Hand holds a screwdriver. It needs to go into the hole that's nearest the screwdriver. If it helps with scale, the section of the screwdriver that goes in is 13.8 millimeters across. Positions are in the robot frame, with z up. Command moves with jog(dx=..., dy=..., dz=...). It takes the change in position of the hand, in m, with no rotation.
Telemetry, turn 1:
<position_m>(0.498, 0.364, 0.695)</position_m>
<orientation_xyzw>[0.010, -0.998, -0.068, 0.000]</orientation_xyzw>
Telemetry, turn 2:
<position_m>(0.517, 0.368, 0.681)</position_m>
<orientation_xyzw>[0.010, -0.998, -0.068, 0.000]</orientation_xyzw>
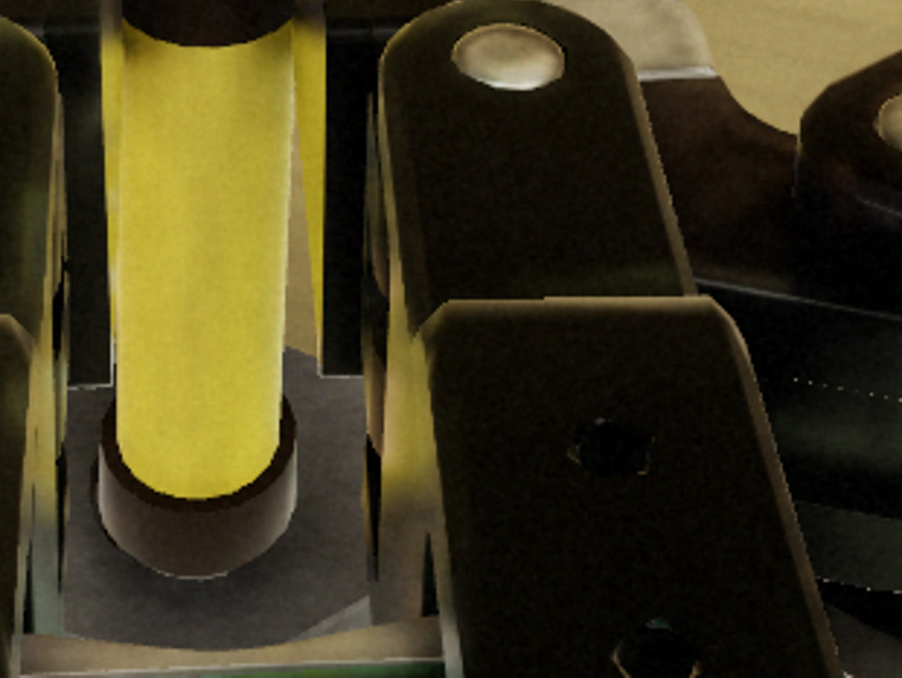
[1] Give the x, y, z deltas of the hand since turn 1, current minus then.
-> (0.019, 0.004, -0.014)
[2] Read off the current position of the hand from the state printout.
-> (0.517, 0.368, 0.681)
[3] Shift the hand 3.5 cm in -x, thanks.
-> jog(dx=-0.035, dy=0.000, dz=0.000)
